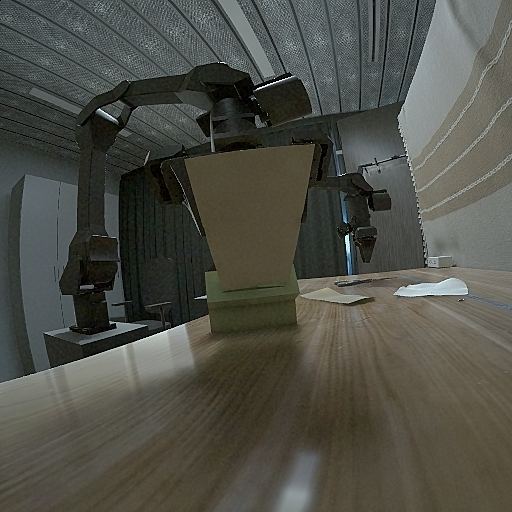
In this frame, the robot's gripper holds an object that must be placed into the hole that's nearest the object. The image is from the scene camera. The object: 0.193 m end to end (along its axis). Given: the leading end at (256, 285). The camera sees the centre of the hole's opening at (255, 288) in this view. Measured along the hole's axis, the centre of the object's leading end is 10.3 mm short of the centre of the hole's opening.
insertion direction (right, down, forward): [-0.11, 0.47, 0.87]
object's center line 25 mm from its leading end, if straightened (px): (258, 277)
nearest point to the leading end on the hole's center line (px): (256, 285)
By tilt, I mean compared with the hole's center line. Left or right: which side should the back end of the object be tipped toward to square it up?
Right
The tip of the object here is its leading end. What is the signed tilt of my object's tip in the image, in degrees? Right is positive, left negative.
8°
